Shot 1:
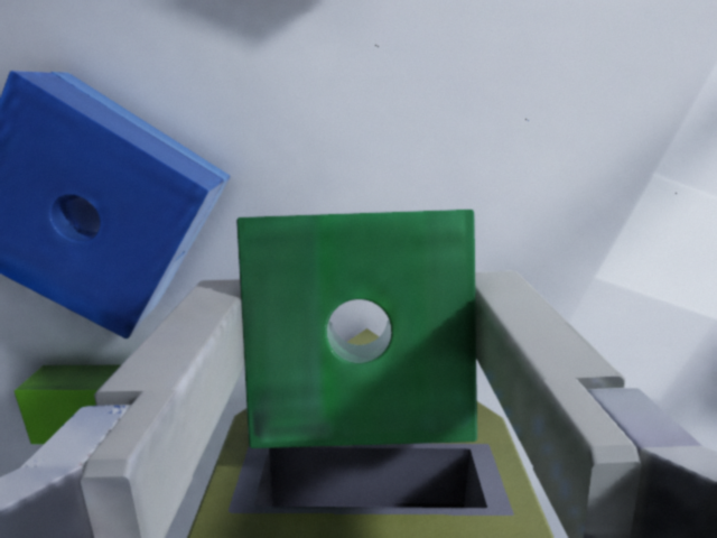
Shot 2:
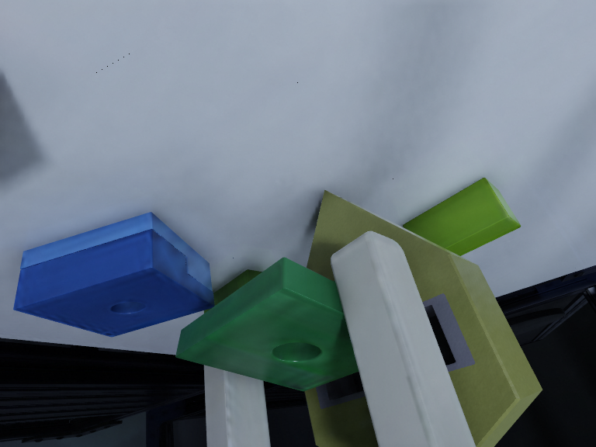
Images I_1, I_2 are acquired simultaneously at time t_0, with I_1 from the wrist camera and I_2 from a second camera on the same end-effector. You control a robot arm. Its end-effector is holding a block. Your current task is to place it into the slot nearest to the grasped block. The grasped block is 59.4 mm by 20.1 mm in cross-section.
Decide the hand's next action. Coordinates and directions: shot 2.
Tilt the block's back end 15 deg down in the image and 7 deg towards the camera, pivoting on its leading end. Shift the block 0.0038 m down in the image and 0.0031 m towards the camera. Then slide it straight in.

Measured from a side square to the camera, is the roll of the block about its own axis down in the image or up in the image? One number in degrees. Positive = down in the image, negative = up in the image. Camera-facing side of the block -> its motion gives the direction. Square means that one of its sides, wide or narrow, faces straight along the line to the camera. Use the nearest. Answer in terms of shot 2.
-33
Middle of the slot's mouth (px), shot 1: (369, 475)
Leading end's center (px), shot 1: (362, 429)
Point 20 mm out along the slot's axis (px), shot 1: (370, 416)
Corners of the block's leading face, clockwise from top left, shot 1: (264, 418), (461, 412), (477, 442), (248, 449)
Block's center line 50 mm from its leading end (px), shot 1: (356, 250)
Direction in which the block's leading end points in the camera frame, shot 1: [0.03, 1.00, 0.08]
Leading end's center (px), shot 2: (352, 347)
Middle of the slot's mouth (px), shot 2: (376, 356)
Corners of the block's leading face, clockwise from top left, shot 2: (302, 346), (409, 296), (422, 348), (303, 392)
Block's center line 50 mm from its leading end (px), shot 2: (250, 308)
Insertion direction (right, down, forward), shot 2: [0.69, 0.23, 0.69]
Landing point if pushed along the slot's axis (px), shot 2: (369, 347)
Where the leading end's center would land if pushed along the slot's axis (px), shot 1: (362, 463)

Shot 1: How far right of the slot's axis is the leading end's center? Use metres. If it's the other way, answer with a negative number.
-0.0021

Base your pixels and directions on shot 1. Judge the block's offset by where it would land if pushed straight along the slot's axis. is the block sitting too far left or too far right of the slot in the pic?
too far left
